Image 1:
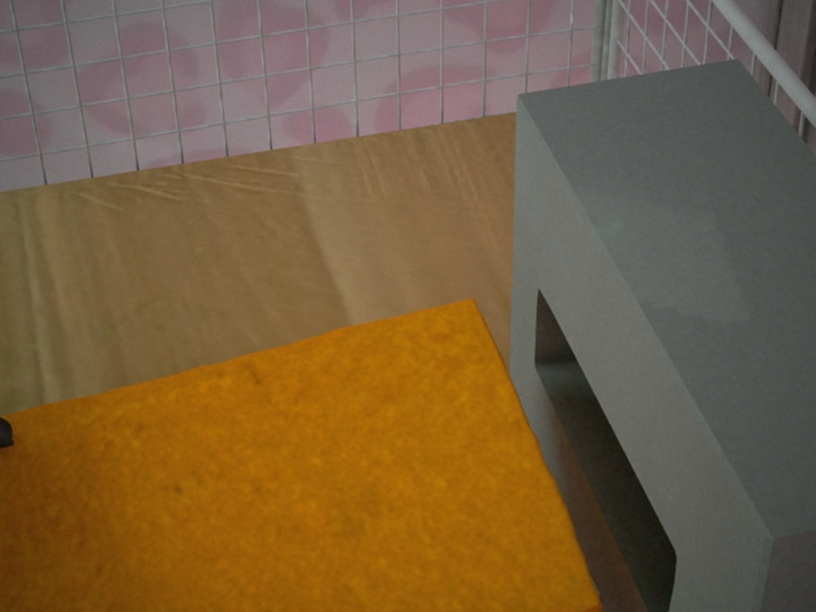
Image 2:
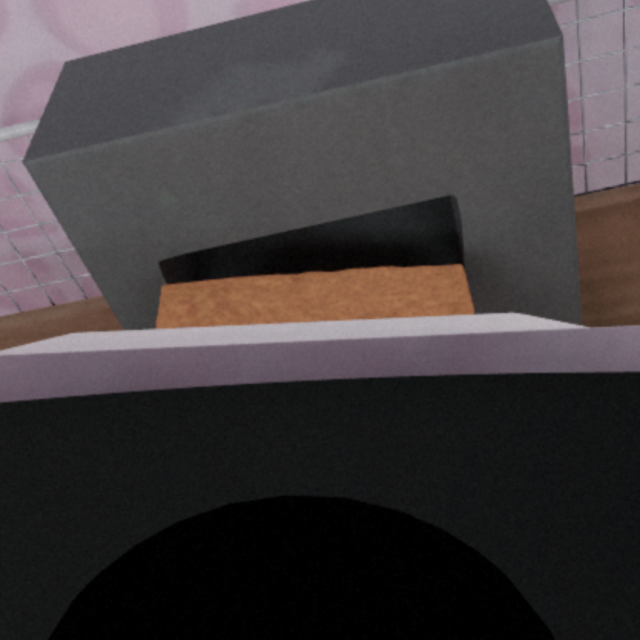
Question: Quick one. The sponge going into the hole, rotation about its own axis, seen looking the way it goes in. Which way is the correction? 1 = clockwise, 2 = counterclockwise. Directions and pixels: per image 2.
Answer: 2

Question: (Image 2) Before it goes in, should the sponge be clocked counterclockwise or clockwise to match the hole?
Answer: counterclockwise

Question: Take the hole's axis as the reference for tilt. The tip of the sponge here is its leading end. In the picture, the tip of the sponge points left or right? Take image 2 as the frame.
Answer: left

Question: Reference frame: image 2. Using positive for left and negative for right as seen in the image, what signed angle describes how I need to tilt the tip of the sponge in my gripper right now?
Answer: -2°

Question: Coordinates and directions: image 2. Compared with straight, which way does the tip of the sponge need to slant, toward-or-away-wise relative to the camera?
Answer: Away from the camera

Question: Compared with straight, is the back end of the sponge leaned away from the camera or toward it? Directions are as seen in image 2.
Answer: Away from the camera

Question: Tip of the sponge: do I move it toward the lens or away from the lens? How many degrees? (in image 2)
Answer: Away from the lens, 5°
